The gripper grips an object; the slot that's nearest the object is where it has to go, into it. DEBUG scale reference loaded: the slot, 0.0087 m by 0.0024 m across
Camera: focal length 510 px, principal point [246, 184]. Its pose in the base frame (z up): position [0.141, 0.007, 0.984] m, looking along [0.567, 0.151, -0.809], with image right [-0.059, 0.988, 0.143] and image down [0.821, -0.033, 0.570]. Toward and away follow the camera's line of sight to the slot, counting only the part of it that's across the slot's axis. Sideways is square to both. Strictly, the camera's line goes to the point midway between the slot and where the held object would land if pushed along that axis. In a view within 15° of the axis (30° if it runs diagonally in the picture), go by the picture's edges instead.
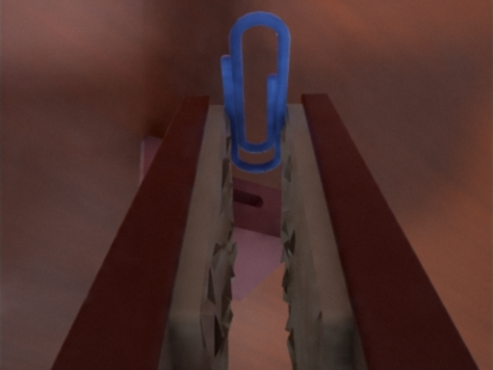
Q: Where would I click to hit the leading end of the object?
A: [256, 171]
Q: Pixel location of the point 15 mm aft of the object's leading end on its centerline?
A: [255, 101]
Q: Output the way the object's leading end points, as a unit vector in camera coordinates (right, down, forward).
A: [0.03, 0.56, 0.83]
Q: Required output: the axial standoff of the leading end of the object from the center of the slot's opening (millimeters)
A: 7.0 mm
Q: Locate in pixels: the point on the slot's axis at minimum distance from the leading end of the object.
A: [257, 172]
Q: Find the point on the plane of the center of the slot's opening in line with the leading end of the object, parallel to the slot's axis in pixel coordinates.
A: [237, 195]
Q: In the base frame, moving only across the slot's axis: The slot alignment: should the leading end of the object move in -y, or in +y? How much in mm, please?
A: +y, 0.2 mm
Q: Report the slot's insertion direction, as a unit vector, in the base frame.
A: [0.88, -0.32, -0.35]
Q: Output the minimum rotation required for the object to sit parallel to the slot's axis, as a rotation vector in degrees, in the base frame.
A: [-10, 1, -25]
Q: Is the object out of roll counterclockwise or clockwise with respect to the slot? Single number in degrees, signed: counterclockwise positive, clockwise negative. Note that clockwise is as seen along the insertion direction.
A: 0.4
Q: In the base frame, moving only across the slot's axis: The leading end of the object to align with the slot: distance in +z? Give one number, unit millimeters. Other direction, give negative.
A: 0.1
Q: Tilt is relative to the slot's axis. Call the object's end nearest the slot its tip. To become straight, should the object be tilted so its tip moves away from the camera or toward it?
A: It should be tilted so its tip moves toward the camera.
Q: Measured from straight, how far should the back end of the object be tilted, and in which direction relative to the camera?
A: 15.9°, away from the camera
